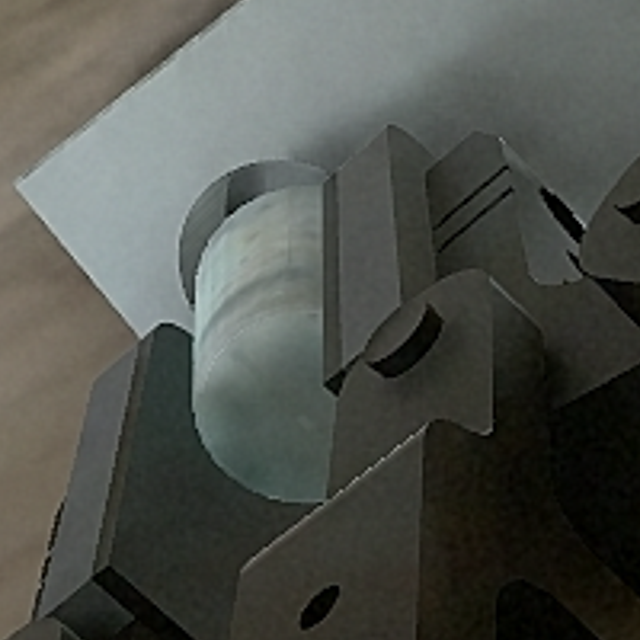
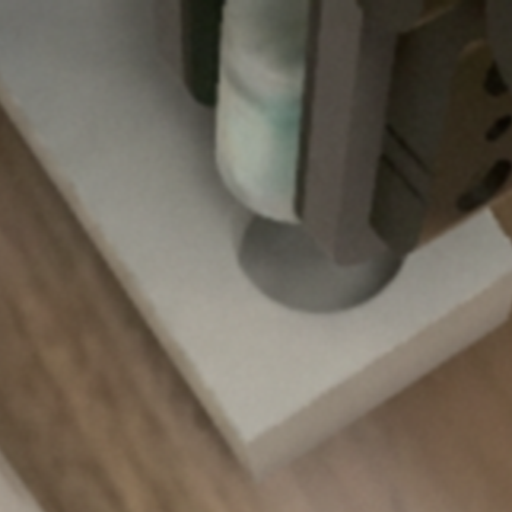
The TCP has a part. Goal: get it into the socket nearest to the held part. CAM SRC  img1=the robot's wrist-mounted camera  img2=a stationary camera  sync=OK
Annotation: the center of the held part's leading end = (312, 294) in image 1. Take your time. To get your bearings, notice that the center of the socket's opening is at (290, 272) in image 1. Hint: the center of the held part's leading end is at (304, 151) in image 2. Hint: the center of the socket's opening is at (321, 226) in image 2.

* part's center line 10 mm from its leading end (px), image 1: (309, 347)
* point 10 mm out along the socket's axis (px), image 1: (251, 318)
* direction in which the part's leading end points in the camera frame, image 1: [-0.04, -0.36, 0.93]
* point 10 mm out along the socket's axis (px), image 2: (319, 191)
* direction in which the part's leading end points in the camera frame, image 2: [-0.02, 0.47, 0.88]
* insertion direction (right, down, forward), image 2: [0.02, 0.21, 0.98]
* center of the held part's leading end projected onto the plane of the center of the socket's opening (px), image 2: (306, 183)
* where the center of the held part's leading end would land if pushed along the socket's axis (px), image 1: (343, 254)
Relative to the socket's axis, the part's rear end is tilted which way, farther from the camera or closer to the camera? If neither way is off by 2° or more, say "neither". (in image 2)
farther
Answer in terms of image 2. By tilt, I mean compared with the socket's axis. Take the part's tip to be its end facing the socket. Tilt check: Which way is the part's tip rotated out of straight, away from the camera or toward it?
The tip is rotated 15.6° toward the camera.
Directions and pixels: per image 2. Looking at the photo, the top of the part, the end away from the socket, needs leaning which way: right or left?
left
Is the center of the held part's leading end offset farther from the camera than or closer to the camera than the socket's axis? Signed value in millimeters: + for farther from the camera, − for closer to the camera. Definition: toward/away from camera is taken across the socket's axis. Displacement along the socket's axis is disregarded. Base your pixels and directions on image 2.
5.0
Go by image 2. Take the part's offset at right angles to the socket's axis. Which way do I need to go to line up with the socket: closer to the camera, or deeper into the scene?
Closer to the camera.
